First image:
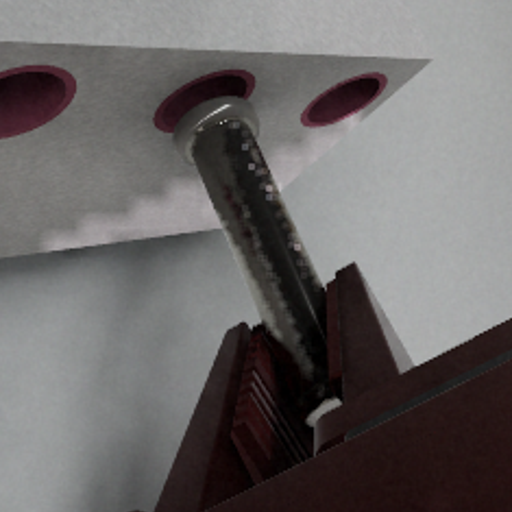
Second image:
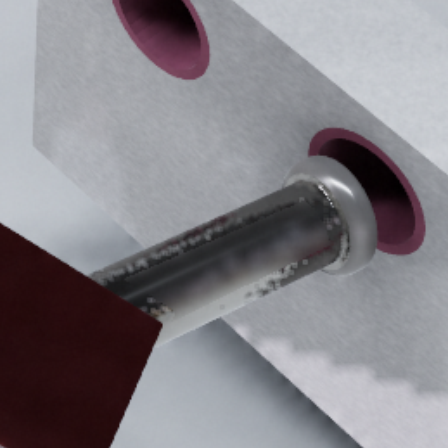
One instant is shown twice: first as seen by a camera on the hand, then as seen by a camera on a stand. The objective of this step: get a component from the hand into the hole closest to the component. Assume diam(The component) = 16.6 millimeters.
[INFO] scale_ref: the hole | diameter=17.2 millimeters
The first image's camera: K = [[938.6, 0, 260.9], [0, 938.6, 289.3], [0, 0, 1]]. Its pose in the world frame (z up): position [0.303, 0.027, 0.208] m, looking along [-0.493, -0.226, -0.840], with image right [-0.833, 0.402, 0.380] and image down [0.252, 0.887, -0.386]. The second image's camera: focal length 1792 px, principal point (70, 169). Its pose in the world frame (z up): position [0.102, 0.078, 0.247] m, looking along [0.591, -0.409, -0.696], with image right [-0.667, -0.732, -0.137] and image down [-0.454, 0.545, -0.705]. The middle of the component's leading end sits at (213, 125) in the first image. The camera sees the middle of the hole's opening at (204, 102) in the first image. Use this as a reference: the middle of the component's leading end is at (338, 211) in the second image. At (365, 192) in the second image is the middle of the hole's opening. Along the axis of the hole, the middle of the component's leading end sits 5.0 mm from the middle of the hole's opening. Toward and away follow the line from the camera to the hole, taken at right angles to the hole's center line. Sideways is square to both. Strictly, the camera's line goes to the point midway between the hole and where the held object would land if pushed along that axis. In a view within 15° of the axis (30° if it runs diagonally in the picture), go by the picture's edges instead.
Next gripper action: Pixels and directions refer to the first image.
Swing the component's rear end 13° away from the camera, pivoting on its leading end. Then push it straight in.
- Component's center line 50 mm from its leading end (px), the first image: (315, 357)
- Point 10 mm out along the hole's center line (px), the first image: (226, 148)
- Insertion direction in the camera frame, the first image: [-0.40, -0.89, 0.23]
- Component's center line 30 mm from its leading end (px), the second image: (158, 294)
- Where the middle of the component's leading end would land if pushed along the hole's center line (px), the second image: (363, 190)
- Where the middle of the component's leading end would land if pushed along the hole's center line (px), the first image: (203, 102)
